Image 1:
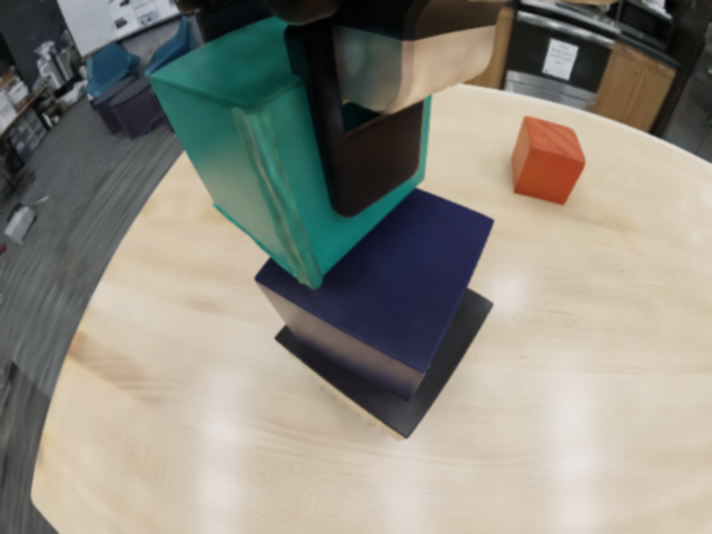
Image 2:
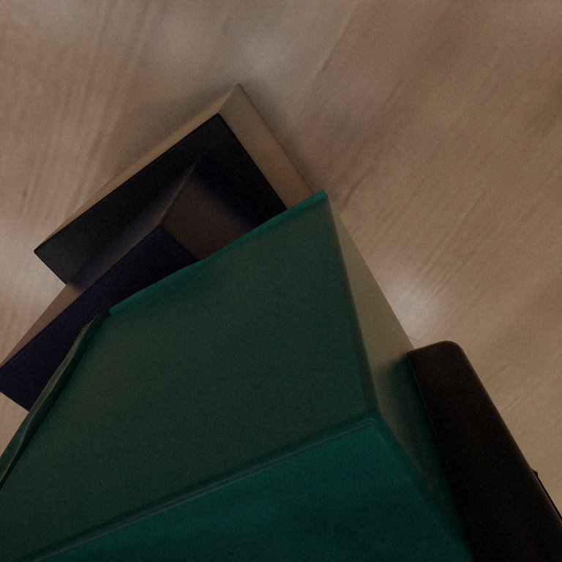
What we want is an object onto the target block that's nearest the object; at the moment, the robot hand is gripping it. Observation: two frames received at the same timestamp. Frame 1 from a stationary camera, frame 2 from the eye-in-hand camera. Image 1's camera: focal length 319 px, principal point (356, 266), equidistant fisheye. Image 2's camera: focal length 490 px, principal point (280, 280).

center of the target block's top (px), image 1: (380, 245)
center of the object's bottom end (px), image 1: (314, 191)
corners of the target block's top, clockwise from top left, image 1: (349, 163), (496, 218), (425, 375), (250, 278)
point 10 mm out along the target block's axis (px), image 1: (379, 221)
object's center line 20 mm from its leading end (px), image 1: (300, 133)
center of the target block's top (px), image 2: (166, 393)
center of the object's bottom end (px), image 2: (269, 362)
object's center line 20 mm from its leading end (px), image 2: (264, 453)
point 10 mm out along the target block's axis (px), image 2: (154, 431)
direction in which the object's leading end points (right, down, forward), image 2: [0.01, -0.47, 0.88]
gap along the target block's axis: 0.59 cm
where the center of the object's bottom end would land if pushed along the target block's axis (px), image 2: (270, 342)
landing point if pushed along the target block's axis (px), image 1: (317, 205)
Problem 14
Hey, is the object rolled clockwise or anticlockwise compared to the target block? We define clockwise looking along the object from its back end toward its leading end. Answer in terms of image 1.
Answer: clockwise
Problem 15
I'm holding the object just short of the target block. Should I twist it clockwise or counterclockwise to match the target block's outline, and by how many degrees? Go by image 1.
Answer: Counterclockwise, 10 degrees.
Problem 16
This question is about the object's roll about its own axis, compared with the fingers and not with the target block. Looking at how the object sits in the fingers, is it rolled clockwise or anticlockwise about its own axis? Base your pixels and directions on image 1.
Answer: anticlockwise
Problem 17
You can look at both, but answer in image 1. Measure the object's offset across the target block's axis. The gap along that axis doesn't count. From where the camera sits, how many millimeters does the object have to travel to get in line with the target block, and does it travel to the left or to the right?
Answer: 15.4 mm, to the right
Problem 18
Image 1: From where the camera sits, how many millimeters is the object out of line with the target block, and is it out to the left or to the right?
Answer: 15.4 mm, to the left
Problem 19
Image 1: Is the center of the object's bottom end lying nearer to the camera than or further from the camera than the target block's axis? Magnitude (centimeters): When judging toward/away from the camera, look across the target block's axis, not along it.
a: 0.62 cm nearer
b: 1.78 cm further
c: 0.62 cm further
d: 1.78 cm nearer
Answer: b
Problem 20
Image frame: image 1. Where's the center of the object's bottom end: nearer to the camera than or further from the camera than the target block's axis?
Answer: further
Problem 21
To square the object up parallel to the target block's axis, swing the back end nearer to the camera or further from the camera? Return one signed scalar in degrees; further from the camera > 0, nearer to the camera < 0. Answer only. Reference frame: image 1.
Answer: 0
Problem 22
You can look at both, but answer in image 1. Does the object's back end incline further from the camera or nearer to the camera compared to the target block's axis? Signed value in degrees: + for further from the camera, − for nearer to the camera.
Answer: 0
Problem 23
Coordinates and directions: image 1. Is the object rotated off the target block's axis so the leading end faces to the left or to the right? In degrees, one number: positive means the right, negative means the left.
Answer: 0
